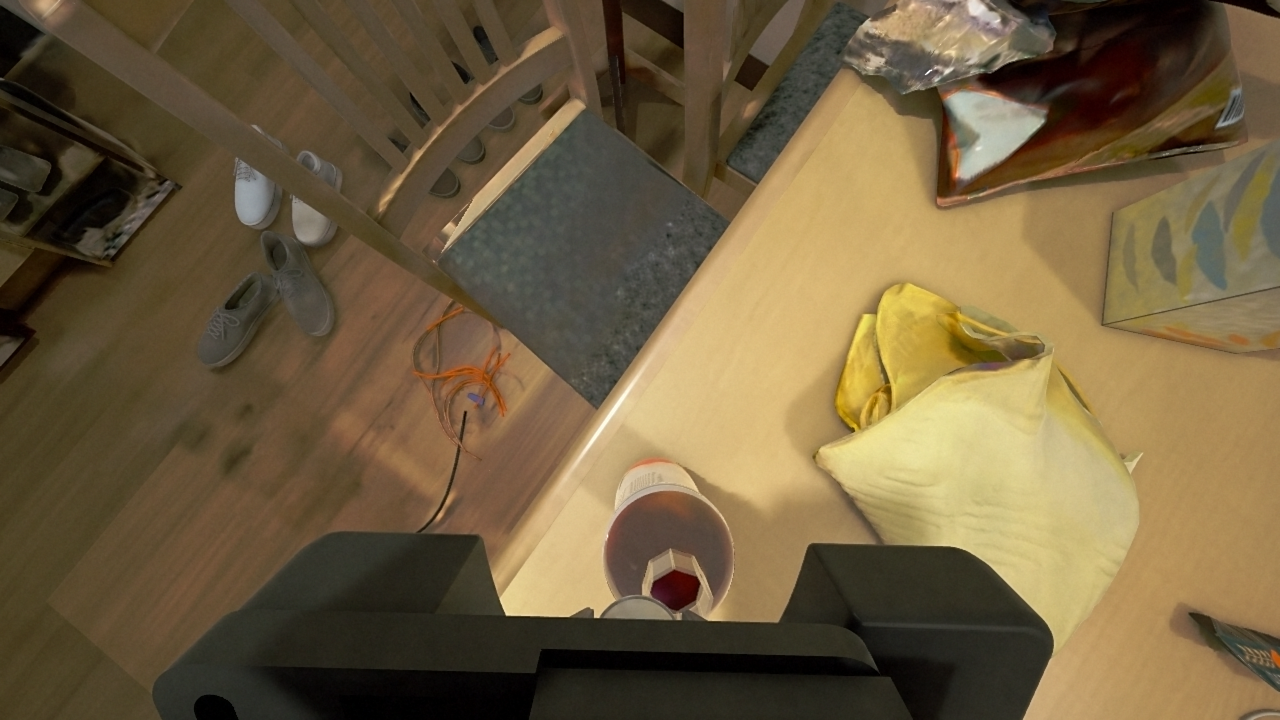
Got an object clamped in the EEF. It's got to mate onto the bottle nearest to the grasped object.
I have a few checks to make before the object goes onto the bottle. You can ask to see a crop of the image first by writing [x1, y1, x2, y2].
[530, 460, 790, 720]
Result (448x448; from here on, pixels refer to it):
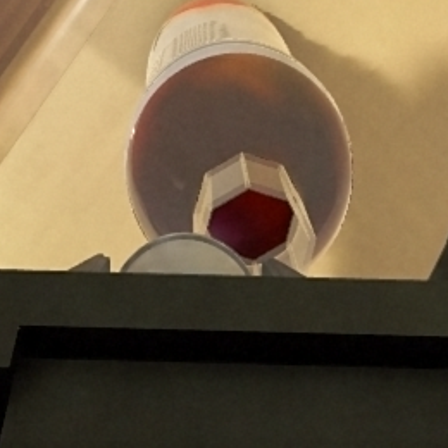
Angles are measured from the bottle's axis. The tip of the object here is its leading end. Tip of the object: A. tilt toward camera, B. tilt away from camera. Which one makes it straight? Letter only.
A
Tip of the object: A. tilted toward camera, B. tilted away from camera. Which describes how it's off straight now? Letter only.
B
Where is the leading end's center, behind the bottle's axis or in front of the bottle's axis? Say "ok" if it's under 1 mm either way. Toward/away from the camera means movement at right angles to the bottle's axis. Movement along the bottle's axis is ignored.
Behind
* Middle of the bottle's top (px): x=254, y=245
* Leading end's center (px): x=184, y=319
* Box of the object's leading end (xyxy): [105, 231, 263, 411]
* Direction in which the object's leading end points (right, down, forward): [0.00, 0.25, 0.97]
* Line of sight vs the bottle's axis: 22°
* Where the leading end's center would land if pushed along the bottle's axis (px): x=184, y=304
